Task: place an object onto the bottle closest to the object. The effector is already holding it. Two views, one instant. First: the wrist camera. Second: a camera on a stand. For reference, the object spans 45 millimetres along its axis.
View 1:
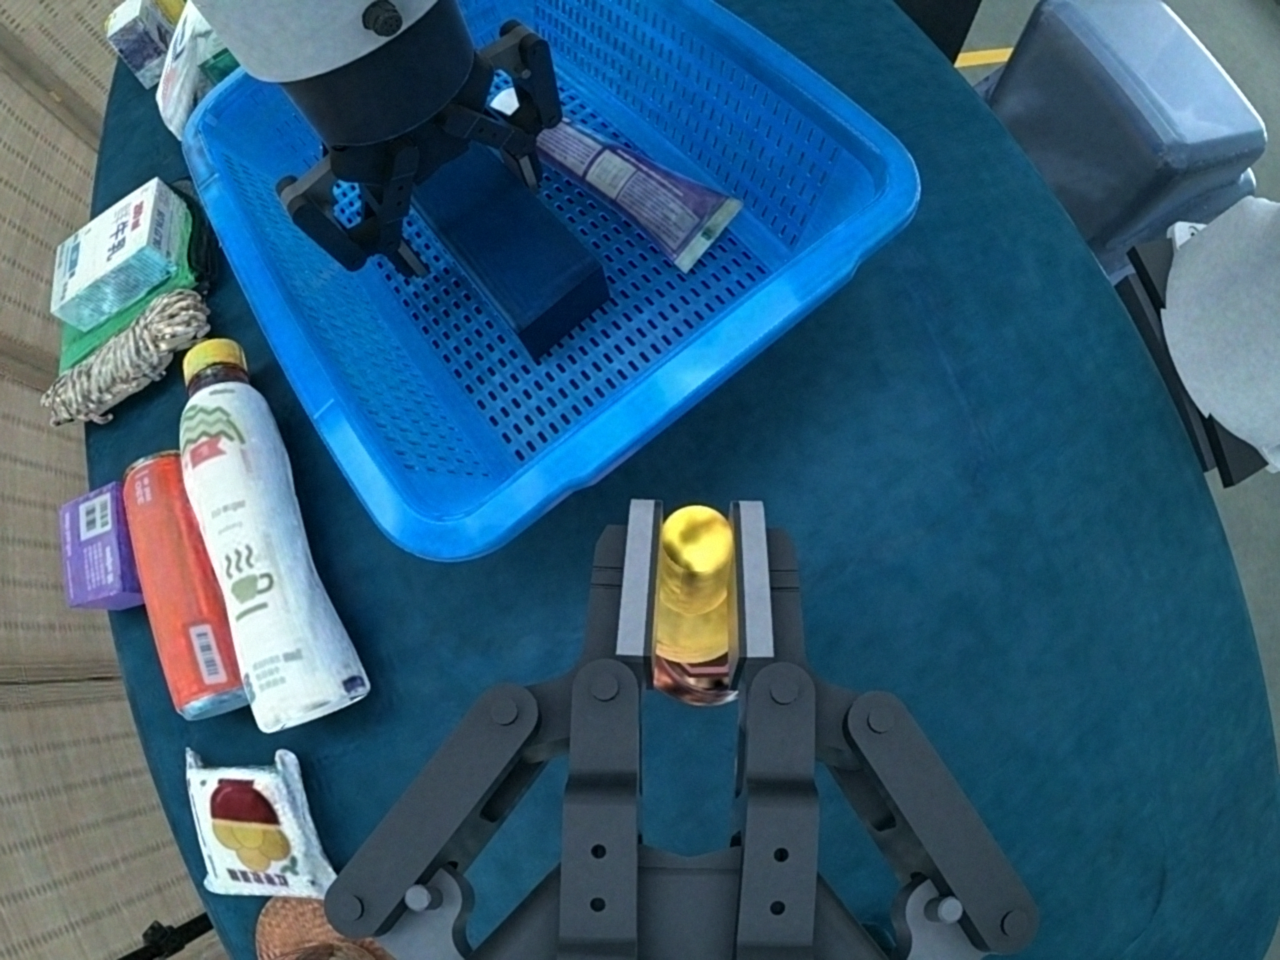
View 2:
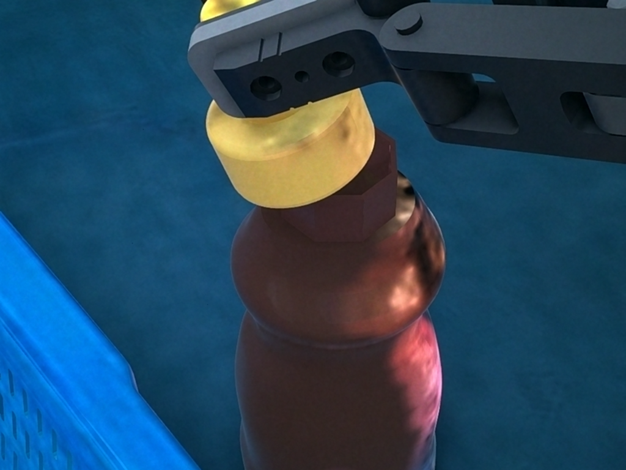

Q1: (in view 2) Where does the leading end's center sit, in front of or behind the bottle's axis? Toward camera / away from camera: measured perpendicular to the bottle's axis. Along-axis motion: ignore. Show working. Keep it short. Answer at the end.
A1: Leading end at [303, 155], bottle at [339, 157]
Gap along the axis ≈ 5.7 mm
Pushed straight on, it lands at [304, 173]
Its miss has a component of 15.5 px toward the viewer
Scale that way ≈ 2.99 px/mm
Offset = 15.5 / 2.99 = 5.2 mm
Answer: in front
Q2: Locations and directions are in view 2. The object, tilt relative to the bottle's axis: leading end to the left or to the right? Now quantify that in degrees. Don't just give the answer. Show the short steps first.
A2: Leading end at [303, 155]
30 mm back along its center line: [259, 57]
If it were straight, that would be at [301, 56]
The difference has a component of 42.3 px to the left
At about 4.64 px/mm, that's 42.3 / 4.64 = 9.1 mm
Its rear end leans asin(9.1 / 30) = 18° that way, so its leading end points to the right
Answer: right, 18 degrees
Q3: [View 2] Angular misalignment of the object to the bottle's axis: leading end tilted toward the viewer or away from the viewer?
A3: toward
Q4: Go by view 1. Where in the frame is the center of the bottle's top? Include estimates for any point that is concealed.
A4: [708, 630]
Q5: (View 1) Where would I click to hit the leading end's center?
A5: [689, 602]
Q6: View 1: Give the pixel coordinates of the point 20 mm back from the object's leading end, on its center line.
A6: [692, 577]
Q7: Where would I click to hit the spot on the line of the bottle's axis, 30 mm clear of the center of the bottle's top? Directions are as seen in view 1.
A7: [712, 636]
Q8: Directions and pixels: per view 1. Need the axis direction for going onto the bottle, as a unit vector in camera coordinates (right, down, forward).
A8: [0.07, 0.18, 0.98]
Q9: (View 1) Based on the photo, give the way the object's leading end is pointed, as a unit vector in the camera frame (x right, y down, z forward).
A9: [0.03, 0.48, 0.88]
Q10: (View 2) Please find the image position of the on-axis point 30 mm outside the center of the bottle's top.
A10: [339, 60]
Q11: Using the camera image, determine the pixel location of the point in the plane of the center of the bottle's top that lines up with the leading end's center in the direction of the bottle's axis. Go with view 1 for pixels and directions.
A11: [689, 601]
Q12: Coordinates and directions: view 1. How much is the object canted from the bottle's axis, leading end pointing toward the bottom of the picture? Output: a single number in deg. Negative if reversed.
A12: 18
